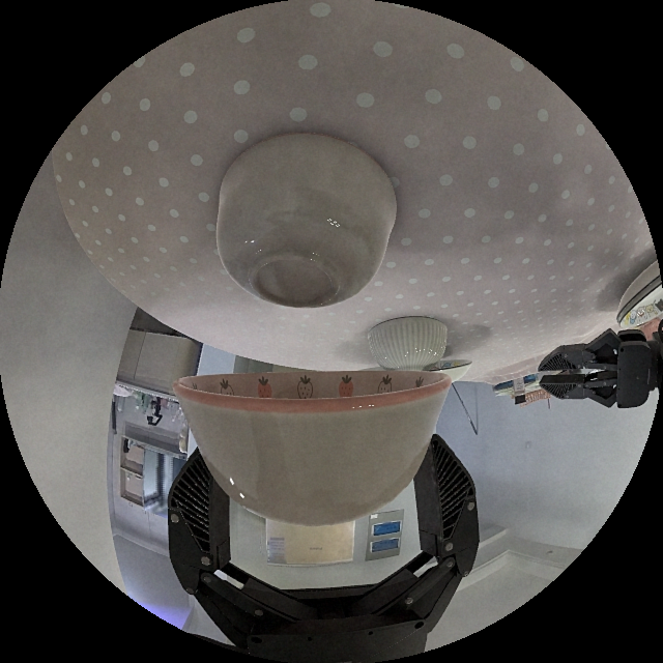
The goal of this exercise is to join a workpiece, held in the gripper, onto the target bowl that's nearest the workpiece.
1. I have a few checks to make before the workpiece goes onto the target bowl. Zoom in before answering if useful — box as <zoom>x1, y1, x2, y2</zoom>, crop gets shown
<zoom>80, 200, 490, 610</zoom>
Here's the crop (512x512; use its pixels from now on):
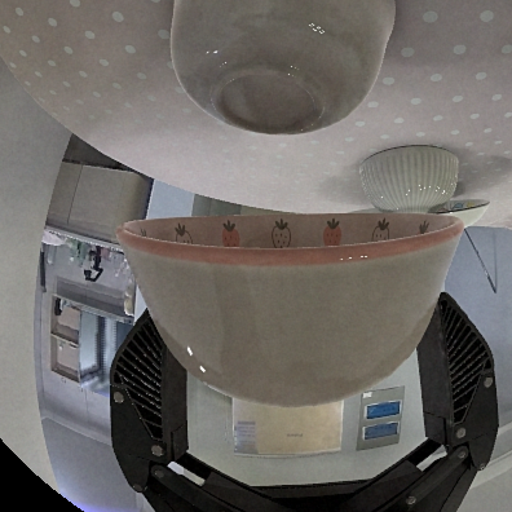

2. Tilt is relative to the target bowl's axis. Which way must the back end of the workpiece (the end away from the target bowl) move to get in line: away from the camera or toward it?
Toward it

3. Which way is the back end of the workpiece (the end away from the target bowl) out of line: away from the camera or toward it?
Away from the camera

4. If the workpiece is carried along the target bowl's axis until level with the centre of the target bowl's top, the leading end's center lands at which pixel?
(298, 114)

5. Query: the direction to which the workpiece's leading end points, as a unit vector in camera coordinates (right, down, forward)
[-0.02, -0.99, 0.12]

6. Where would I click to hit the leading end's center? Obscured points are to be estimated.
(289, 221)

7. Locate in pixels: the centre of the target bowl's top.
(266, 107)

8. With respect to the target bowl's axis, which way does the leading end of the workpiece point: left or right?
Left

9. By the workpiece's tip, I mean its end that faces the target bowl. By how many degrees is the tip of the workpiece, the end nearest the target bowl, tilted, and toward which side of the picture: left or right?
6° to the left

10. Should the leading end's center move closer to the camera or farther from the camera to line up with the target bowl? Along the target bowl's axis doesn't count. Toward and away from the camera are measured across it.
Closer

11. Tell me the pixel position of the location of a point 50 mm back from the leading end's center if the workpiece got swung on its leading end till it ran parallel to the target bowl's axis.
(282, 351)

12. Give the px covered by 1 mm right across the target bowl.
2.3
